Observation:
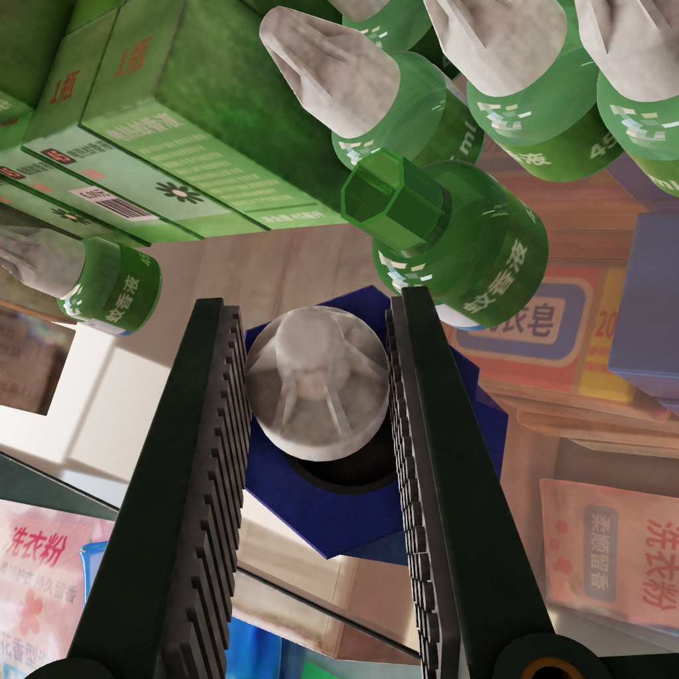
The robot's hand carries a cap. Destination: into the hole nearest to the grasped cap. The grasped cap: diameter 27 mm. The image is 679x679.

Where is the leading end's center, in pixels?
(320, 393)
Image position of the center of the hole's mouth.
(350, 416)
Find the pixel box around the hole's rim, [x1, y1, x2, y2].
[281, 349, 419, 485]
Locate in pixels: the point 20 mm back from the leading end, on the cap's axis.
(315, 368)
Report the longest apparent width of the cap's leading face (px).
137 px
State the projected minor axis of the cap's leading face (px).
132 px
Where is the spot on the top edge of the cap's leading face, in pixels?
(321, 328)
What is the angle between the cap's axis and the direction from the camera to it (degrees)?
13°
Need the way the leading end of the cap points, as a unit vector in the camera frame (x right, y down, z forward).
[0.02, 0.28, 0.96]
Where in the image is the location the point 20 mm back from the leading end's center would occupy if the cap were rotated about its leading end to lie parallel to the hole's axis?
(316, 374)
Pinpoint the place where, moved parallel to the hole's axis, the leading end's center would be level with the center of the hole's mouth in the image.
(322, 397)
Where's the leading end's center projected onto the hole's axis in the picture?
(350, 412)
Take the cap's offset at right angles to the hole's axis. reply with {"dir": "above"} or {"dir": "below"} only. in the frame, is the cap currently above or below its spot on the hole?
{"dir": "above"}
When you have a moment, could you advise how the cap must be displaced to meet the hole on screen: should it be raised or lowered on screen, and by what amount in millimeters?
Lowered, 4 mm
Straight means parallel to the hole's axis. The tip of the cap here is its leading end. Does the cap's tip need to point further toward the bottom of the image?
No
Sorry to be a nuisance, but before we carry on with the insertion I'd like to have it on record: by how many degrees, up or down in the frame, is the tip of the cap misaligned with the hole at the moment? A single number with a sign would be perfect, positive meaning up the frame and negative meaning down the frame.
-3°
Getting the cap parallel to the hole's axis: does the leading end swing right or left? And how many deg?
0°
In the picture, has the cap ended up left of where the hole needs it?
Yes
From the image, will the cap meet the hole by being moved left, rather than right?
No
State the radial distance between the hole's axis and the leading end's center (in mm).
7 mm
